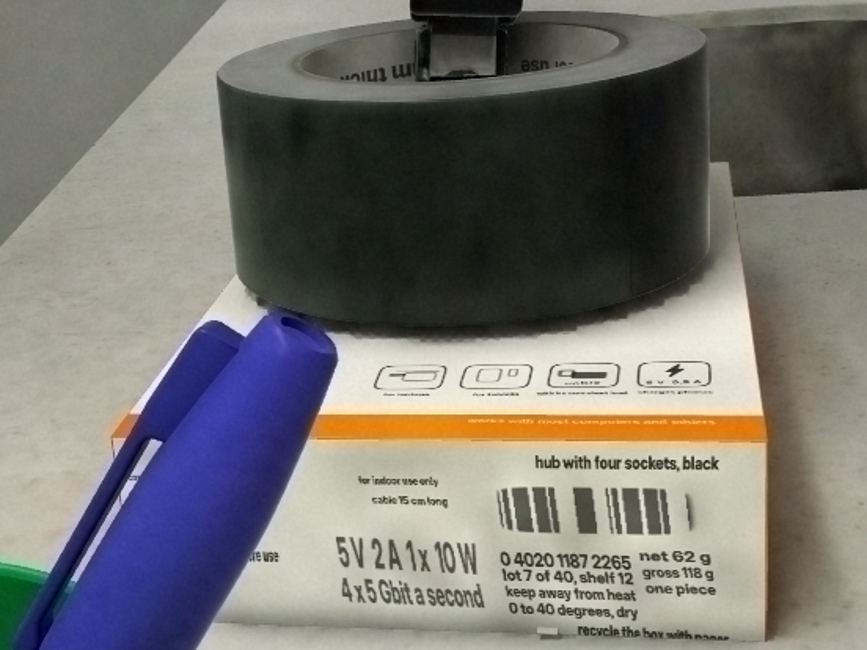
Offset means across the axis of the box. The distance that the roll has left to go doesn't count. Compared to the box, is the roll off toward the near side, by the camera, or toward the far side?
Toward the far side, 10.8 mm.

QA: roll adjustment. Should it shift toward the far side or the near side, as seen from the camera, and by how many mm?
Near side, 10.8 mm

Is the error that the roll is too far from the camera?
Yes

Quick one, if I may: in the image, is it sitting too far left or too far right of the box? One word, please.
left
